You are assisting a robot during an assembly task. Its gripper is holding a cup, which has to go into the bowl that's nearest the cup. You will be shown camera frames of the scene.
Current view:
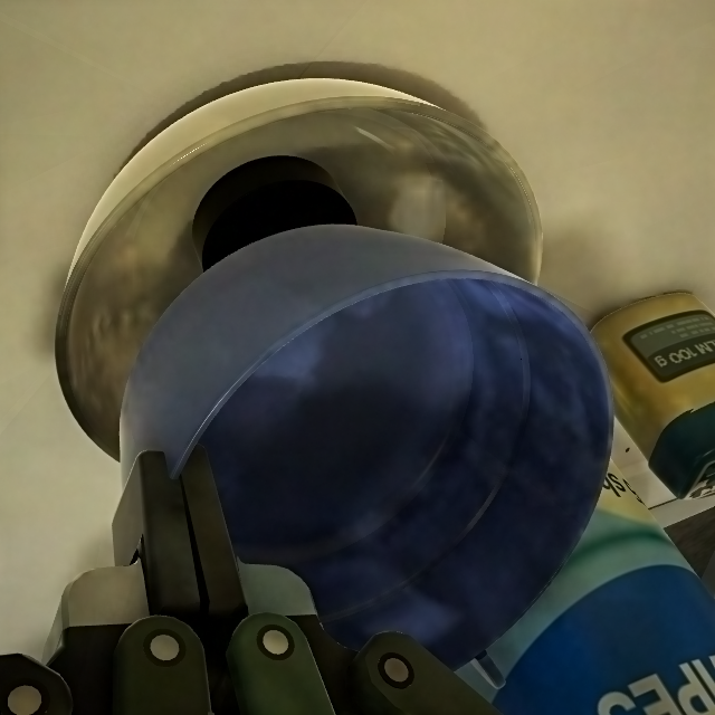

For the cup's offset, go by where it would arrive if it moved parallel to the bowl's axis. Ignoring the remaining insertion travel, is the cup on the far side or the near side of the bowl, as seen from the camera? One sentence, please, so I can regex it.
It is on the near side.
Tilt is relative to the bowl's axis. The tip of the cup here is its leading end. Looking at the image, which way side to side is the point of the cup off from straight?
Left
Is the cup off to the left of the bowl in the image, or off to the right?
It's off to the left.
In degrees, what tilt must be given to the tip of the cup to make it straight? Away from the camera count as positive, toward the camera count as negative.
-15°
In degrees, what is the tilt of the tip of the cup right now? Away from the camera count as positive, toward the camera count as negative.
+15°
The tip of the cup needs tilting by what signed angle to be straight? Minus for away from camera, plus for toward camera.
+15°
